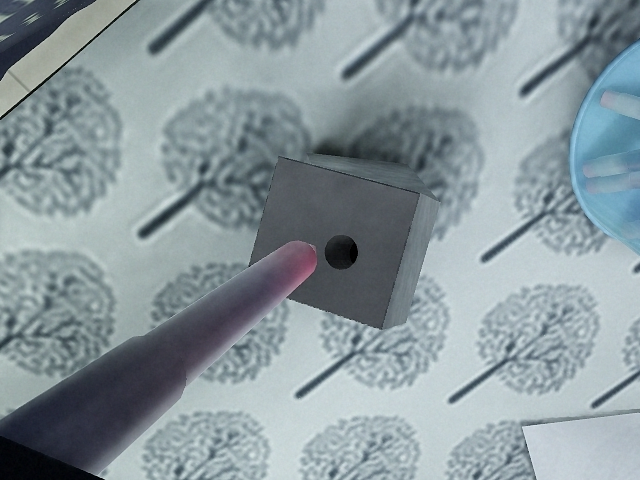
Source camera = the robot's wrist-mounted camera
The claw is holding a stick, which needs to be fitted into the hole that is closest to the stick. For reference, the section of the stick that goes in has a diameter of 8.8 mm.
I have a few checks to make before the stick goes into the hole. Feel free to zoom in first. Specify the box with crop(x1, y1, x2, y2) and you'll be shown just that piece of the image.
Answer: crop(210, 150, 390, 330)
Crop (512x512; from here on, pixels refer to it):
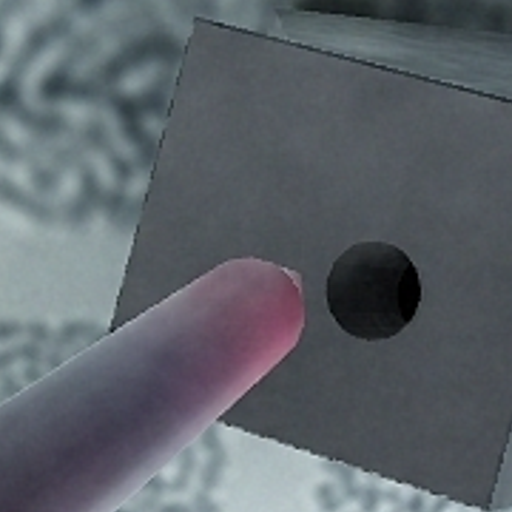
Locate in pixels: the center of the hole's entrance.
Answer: (372, 290)
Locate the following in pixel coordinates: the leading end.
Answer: (290, 281)
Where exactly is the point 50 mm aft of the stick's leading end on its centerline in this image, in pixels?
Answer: (130, 403)
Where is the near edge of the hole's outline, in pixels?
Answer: (420, 294)
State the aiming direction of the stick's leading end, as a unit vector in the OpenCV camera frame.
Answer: [0.19, -0.14, 0.97]
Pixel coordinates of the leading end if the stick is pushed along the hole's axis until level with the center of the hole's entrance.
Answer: (371, 287)
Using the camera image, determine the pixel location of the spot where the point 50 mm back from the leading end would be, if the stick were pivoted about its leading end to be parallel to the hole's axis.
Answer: (21, 260)
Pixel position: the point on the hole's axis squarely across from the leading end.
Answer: (292, 284)
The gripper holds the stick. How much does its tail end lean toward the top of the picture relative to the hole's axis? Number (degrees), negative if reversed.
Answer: -9.7
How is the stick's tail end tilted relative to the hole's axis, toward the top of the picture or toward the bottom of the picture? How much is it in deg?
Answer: Down, 9.7°
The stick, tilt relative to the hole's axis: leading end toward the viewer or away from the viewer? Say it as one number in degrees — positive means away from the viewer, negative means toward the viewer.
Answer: 9.0
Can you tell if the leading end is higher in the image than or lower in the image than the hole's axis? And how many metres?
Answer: Higher, 0.0003 m
